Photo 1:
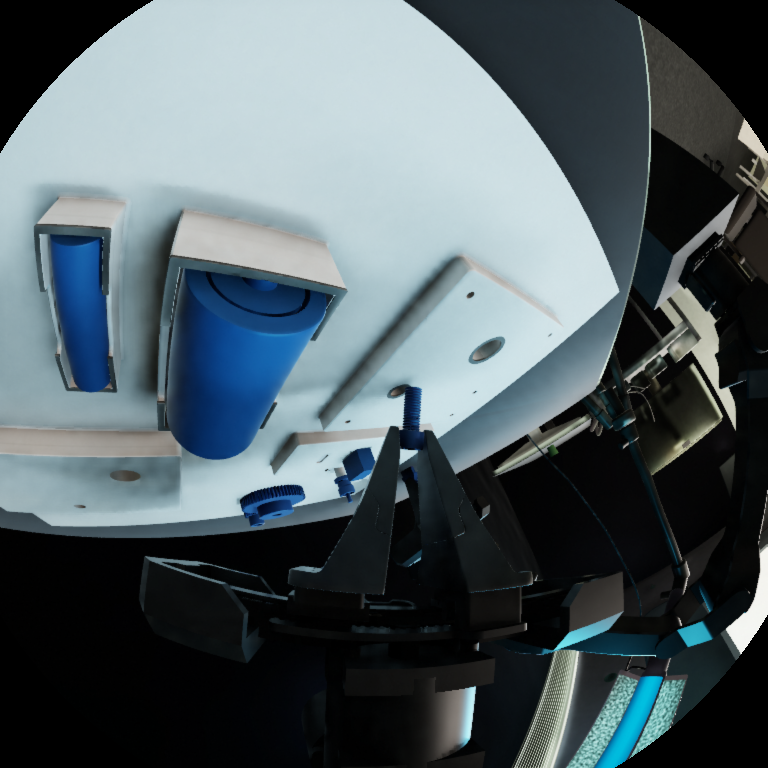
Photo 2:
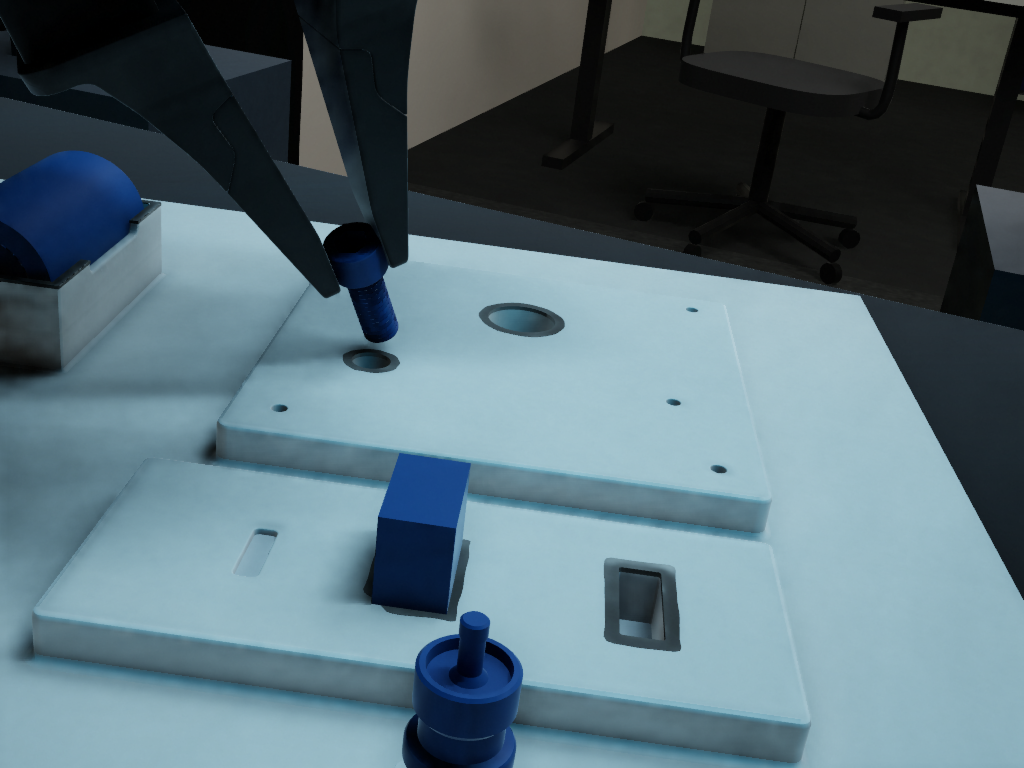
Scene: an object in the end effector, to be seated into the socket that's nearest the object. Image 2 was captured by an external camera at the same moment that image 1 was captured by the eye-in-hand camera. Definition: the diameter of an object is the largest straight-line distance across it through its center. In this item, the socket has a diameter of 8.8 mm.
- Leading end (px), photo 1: (413, 388)
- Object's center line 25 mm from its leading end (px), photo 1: (409, 442)
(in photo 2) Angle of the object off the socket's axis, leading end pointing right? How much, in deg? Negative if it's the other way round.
16.0
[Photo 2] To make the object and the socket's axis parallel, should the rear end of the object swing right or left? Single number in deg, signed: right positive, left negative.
16.0
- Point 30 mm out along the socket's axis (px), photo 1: (423, 446)
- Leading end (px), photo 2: (381, 331)
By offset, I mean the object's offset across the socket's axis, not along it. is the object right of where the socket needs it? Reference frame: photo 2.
yes
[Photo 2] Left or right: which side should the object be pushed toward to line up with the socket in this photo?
left
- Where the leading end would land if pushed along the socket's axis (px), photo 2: (380, 346)
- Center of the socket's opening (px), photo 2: (371, 360)
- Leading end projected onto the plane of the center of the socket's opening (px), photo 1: (410, 381)
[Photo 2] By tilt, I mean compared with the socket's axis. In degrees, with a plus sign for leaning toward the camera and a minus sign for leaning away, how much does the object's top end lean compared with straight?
+25.2°
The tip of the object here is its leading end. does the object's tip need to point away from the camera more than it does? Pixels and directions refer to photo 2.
no
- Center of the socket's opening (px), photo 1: (399, 391)
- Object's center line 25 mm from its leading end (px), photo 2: (355, 254)
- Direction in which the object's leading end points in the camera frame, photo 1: [0.09, -0.96, 0.26]
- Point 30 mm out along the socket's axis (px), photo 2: (380, 234)
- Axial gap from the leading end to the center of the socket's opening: 4.0 mm
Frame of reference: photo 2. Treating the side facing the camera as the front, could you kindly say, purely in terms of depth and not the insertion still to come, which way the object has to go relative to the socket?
Toward the front
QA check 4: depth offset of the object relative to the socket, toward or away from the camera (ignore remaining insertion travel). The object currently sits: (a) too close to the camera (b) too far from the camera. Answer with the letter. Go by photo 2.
b
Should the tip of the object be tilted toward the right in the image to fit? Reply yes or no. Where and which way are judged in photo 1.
no
